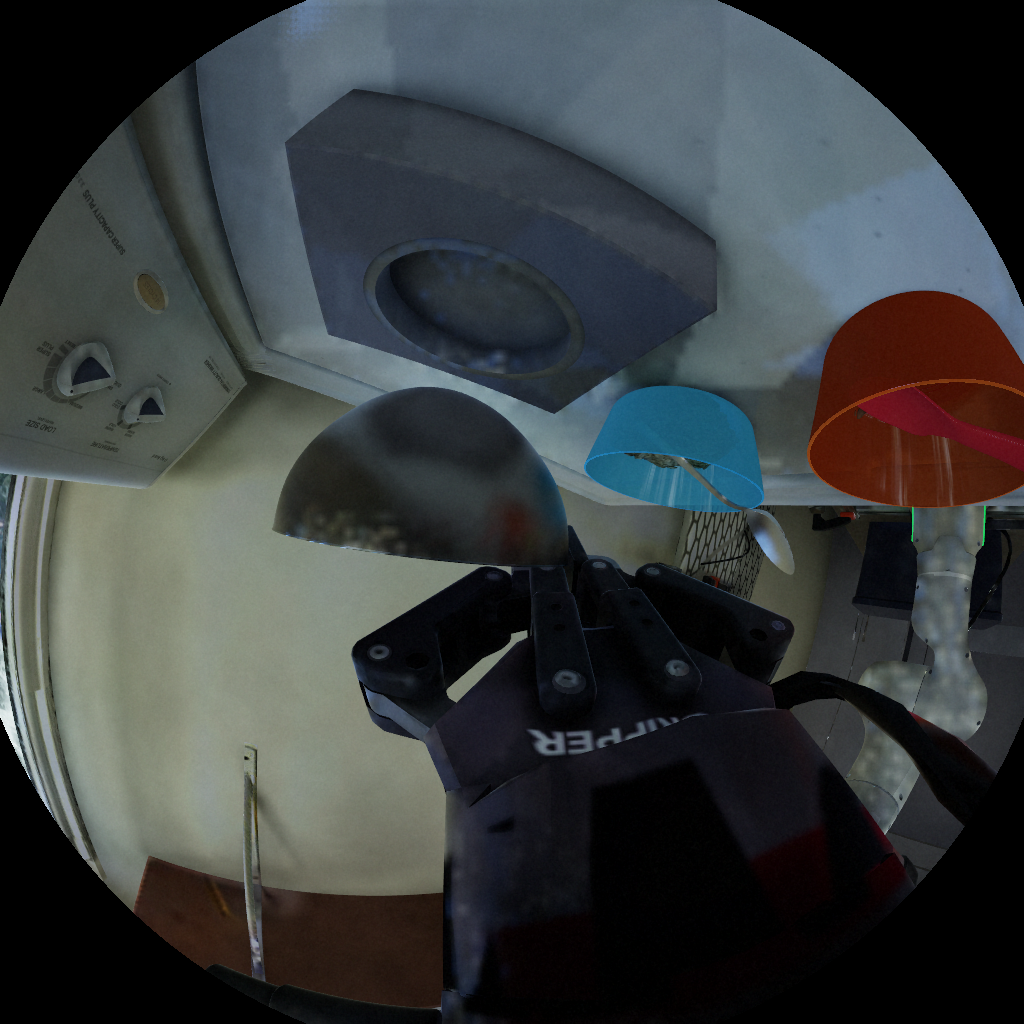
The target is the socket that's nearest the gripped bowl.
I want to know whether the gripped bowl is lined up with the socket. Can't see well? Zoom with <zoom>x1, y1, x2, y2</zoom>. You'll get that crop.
<zoom>270, 130, 760, 620</zoom>
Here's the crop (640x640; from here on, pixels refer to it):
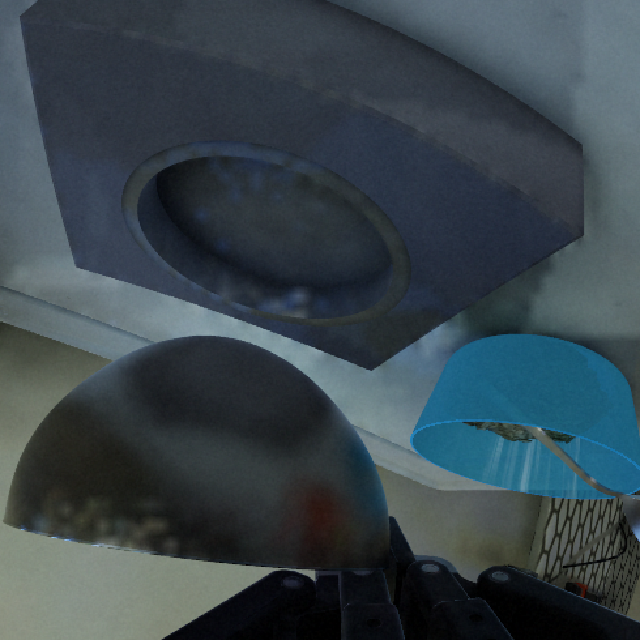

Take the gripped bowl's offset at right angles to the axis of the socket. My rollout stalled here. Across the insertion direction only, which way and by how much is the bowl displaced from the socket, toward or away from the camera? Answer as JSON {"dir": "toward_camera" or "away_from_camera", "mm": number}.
{"dir": "away_from_camera", "mm": 27}

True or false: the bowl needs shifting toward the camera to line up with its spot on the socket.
True

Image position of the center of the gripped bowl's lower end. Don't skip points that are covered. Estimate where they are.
[224, 354]

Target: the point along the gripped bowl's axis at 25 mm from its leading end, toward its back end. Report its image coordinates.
[211, 427]

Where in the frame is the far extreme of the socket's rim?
[239, 304]

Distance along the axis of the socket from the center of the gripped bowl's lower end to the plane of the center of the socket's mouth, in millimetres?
26 mm

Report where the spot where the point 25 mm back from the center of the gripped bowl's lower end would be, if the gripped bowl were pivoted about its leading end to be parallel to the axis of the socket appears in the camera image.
[199, 423]

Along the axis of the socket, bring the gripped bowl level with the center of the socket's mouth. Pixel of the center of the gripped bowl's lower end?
[248, 290]
